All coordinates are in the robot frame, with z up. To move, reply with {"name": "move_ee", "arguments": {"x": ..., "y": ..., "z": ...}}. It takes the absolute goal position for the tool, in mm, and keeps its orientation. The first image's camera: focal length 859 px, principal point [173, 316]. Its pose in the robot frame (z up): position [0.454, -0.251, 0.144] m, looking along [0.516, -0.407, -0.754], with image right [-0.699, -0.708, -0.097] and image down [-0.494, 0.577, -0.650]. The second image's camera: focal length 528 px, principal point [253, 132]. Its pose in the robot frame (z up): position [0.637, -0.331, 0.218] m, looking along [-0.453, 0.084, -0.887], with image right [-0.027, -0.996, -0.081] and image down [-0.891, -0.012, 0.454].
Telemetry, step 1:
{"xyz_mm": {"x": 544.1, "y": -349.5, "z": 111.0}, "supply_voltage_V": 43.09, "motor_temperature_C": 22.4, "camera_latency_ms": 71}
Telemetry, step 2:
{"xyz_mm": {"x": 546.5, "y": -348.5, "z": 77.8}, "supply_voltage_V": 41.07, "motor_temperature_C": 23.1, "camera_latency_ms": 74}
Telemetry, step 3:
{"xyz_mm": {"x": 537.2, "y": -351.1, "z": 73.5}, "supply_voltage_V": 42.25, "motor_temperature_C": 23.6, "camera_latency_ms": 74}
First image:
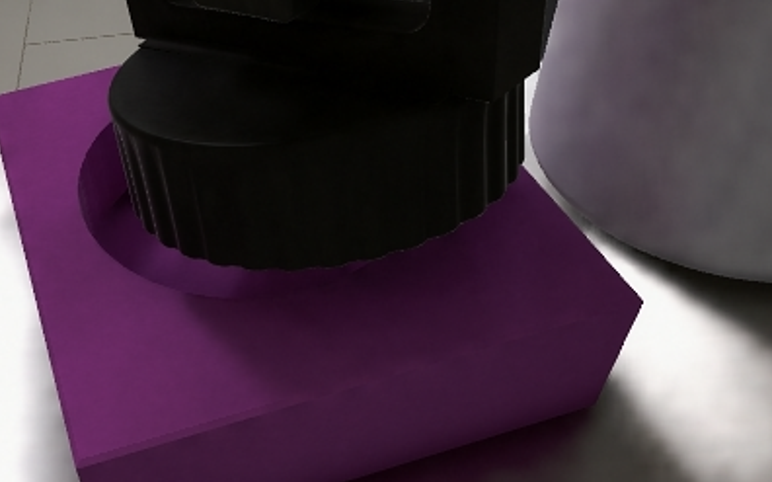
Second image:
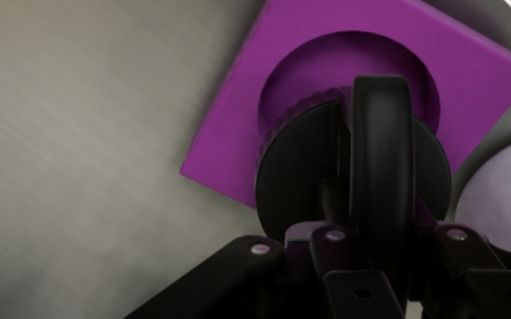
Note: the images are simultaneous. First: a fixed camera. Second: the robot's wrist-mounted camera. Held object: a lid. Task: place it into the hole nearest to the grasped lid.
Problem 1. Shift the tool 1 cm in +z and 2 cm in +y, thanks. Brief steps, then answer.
Now at {"x": 537.2, "y": -351.1, "z": 73.5}
Move by {"x": 0.0, "y": 20.0, "z": 10.0}
x: 537.2 + 0.0 = 537.2
y: -351.1 + 20.0 = -331.1
z: 73.5 + 10.0 = 83.5
Answer: {"name": "move_ee", "arguments": {"x": 537.2, "y": -331.1, "z": 83.5}}
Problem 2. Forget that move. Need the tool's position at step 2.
{"x": 546.5, "y": -348.5, "z": 77.8}
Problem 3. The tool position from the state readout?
{"x": 537.2, "y": -351.1, "z": 73.5}
